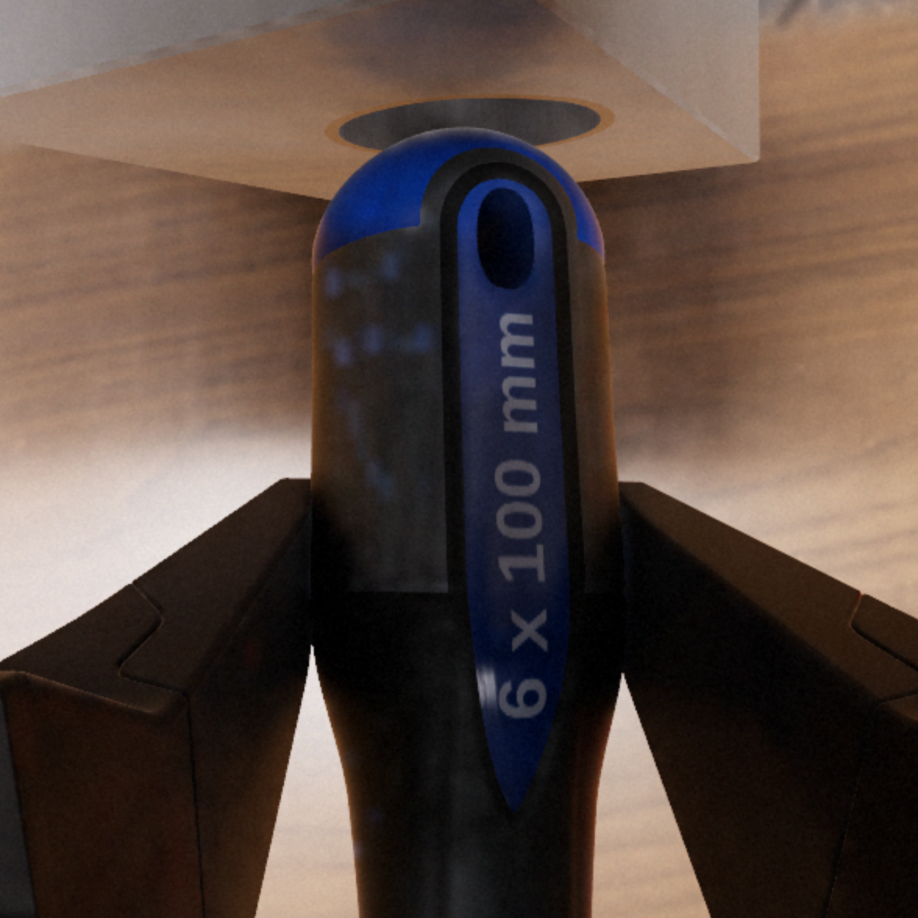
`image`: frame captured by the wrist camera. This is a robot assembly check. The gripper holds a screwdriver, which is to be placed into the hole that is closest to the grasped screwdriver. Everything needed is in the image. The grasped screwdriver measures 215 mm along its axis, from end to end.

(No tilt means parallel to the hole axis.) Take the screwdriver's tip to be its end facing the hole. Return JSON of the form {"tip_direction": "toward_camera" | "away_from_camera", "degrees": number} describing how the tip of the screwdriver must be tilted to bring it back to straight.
{"tip_direction": "toward_camera", "degrees": 16}

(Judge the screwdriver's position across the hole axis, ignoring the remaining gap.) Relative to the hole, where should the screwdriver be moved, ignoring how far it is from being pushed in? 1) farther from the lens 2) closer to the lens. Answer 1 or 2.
1

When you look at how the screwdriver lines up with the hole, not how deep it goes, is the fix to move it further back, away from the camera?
Yes

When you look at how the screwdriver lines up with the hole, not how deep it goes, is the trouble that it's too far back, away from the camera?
No

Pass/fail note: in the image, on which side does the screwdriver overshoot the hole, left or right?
Left

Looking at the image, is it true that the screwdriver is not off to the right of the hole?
Yes
